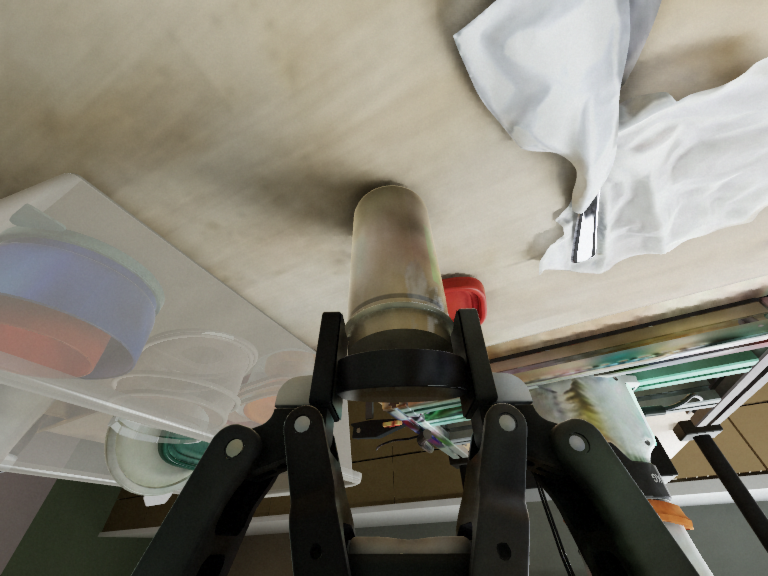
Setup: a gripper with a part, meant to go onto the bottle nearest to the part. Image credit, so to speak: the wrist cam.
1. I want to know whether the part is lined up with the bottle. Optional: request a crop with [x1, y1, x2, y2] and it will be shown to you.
[300, 280, 500, 480]
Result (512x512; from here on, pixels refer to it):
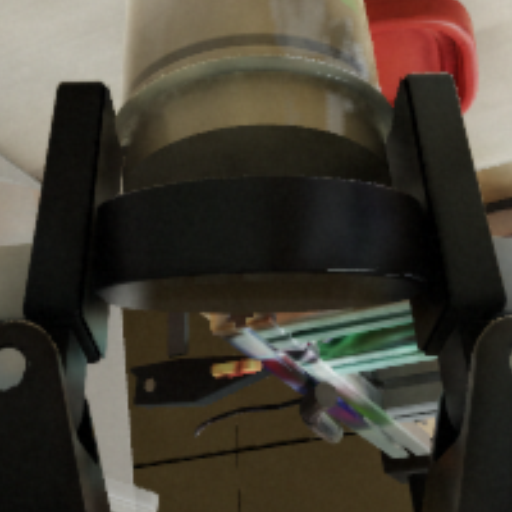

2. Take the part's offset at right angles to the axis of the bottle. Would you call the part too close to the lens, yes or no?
Yes

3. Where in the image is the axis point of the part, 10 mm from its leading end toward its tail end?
(258, 286)

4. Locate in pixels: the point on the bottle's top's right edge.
(392, 191)

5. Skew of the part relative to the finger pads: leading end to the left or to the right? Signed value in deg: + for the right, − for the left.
0

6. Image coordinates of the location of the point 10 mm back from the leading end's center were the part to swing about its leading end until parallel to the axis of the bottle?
(260, 281)

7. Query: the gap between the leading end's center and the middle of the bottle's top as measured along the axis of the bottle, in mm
7 mm

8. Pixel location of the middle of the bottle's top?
(256, 199)

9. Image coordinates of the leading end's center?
(255, 217)

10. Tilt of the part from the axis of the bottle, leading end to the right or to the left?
right

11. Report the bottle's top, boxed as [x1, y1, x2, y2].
[122, 124, 390, 257]

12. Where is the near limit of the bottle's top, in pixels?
(251, 124)

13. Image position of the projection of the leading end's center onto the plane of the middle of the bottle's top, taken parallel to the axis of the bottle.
(253, 174)

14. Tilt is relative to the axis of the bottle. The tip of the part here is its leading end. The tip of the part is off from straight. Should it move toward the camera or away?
away
